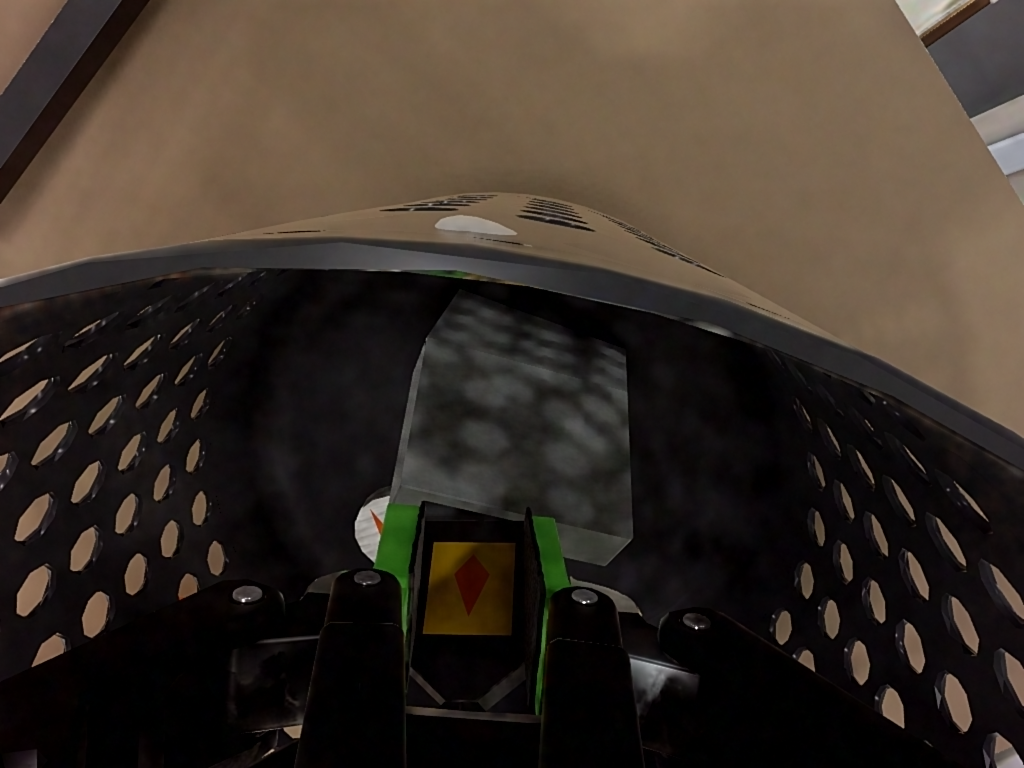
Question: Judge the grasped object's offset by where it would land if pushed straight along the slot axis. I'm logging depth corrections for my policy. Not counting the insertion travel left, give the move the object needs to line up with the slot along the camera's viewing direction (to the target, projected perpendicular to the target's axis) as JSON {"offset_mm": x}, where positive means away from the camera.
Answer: {"offset_mm": 14.3}
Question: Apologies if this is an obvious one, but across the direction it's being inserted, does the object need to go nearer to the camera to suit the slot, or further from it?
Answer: further
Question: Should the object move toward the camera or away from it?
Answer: away
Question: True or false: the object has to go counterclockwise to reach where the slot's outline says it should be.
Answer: False.
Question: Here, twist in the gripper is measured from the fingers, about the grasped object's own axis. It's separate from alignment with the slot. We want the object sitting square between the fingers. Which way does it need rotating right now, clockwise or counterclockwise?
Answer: It needs rotating clockwise, by 9.0°.
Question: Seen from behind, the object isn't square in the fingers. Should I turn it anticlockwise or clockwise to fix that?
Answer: clockwise
